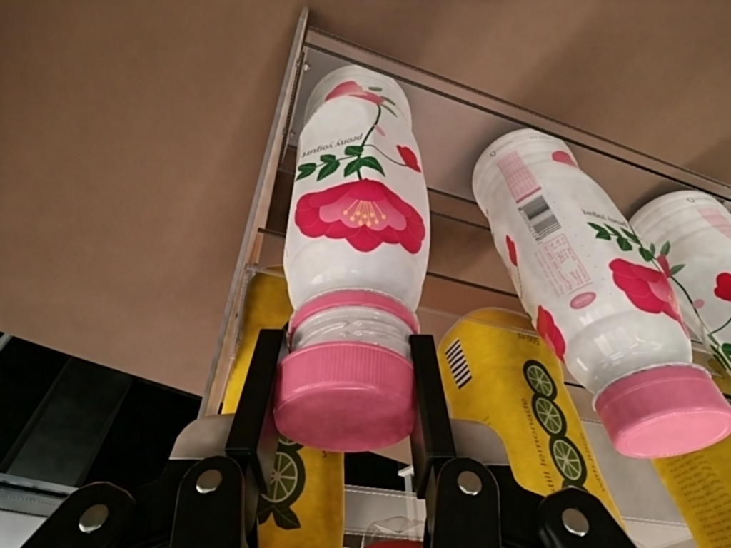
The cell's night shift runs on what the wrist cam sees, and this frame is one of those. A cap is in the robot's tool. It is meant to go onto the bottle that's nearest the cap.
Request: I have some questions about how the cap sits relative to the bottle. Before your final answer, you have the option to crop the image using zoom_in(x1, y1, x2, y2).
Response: zoom_in(250, 270, 460, 480)
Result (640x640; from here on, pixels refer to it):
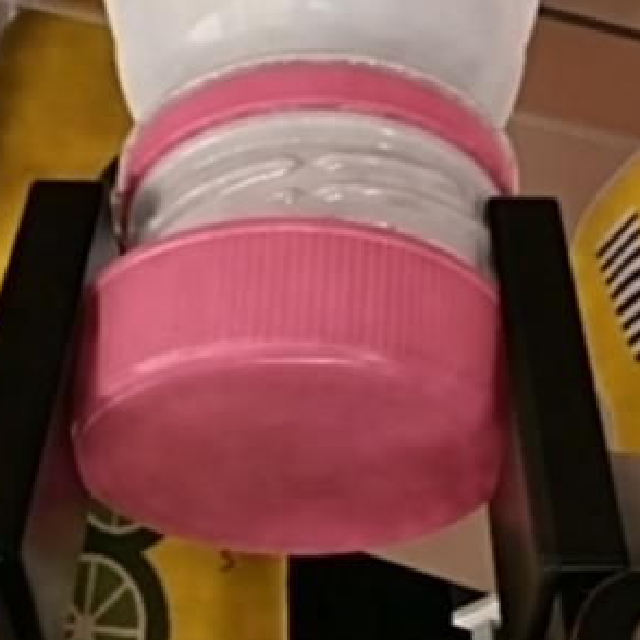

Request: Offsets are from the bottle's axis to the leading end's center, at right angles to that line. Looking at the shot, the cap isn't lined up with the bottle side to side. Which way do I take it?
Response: Right

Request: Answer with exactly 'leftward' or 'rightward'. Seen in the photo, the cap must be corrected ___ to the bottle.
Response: rightward

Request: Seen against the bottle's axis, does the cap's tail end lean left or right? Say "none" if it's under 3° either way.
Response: none

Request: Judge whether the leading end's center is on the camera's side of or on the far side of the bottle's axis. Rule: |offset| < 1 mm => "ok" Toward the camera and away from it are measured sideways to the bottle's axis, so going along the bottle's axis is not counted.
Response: ok

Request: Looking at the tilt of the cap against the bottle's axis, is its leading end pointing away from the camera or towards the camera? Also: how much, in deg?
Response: towards, 1°

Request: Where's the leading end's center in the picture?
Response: [295, 346]

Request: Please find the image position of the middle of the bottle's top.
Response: [315, 328]

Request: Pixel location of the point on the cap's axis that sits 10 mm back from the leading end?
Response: [291, 448]

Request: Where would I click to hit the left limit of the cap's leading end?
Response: [74, 341]

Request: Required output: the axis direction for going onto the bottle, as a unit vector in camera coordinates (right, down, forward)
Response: [-0.01, -0.68, 0.73]

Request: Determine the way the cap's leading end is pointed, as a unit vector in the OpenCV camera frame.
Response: [0.00, -0.70, 0.72]

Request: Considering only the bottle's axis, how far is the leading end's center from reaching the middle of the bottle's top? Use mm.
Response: 2.4 mm

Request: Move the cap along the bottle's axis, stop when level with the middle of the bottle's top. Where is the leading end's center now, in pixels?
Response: [296, 324]

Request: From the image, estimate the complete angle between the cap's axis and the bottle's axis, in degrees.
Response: 1°
